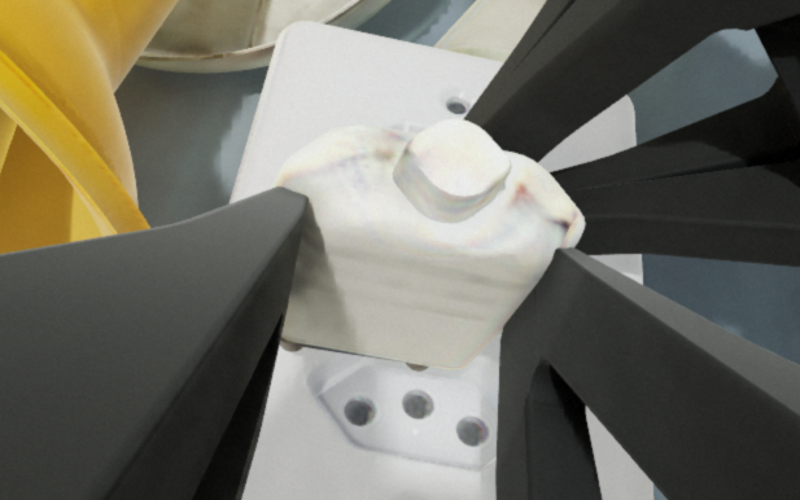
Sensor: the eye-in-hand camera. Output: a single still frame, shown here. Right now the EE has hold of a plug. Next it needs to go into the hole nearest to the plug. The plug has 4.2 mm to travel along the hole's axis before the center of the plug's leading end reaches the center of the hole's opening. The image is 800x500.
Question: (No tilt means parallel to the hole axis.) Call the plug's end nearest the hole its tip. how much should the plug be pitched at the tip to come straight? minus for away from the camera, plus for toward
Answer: +7°
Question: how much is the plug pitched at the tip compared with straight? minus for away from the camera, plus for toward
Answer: -7°
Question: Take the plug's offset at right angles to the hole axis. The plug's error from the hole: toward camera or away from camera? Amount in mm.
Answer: Away from camera, 1.4 mm.
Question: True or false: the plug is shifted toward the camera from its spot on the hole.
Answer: False
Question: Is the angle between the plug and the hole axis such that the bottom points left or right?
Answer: Left
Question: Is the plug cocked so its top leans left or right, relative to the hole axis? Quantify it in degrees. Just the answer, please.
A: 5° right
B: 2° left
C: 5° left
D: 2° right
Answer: A
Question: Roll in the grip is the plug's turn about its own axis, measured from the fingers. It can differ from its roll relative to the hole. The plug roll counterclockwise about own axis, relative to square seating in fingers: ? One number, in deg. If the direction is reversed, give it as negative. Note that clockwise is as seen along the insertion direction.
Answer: 3
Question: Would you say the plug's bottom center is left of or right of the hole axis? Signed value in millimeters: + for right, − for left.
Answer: -13.2
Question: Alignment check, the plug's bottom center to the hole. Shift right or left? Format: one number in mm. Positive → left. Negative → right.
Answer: -13.2
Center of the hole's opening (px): [425, 400]
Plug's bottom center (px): [354, 350]
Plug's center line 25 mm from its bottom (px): [385, 293]
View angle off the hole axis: 25°
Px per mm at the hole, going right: 6.3
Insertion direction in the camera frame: [-0.16, 0.53, 0.83]
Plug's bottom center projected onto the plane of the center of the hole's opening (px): [351, 362]
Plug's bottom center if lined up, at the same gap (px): [430, 390]
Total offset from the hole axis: 13.3 mm
